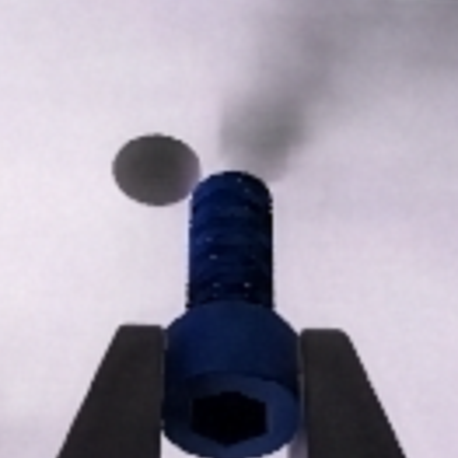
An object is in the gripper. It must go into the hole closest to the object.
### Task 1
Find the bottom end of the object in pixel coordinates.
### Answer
(231,198)
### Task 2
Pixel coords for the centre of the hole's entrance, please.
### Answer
(157,171)
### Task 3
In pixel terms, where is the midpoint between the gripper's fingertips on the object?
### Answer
(215,353)
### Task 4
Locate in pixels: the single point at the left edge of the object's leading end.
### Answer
(189,196)
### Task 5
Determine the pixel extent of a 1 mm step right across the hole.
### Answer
9.7
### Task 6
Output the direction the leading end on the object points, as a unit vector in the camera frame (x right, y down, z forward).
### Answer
[0.03, -0.69, 0.73]
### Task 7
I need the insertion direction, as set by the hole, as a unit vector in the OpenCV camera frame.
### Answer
[0.04, -0.64, 0.77]
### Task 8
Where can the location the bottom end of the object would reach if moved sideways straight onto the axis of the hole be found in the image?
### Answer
(154,200)
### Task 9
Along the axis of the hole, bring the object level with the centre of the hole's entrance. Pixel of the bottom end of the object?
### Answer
(231,169)
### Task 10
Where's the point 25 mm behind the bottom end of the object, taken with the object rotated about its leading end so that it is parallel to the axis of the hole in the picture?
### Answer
(228,377)
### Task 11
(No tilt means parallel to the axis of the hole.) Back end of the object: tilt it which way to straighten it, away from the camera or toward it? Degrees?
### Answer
Toward the camera, 3°
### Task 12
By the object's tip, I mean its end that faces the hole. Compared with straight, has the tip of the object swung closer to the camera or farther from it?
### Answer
closer
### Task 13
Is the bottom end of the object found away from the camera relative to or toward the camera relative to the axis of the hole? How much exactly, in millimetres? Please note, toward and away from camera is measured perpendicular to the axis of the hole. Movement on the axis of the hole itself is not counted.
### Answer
toward, 0.7 mm
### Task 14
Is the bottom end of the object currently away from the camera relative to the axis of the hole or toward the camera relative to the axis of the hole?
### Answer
toward
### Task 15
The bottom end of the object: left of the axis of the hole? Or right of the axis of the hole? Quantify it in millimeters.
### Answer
right, 7.6 mm
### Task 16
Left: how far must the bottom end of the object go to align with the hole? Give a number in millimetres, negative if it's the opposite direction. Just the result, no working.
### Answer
7.6
